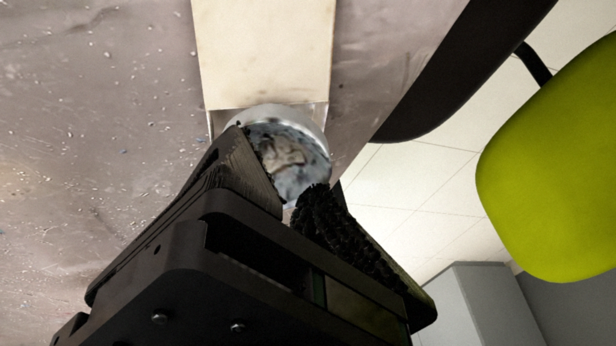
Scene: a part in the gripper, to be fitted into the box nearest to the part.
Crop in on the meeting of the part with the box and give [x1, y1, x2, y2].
[160, 0, 390, 230]
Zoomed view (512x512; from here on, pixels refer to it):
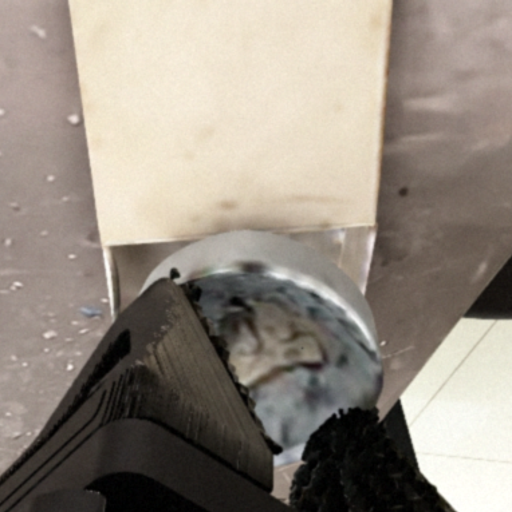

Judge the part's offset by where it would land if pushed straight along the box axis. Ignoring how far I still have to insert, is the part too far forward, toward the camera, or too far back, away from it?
It's too far forward.

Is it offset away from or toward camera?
Toward

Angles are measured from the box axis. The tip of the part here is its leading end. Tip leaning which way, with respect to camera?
Away from the camera.

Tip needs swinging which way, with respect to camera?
Toward the camera.

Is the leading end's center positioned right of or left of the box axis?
right
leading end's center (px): (260, 330)
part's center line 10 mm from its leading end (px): (256, 364)
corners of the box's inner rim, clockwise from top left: (109, 244), (370, 226), (343, 380), (127, 401)
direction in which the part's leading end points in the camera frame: [0.04, -0.71, 0.71]
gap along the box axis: 10 mm
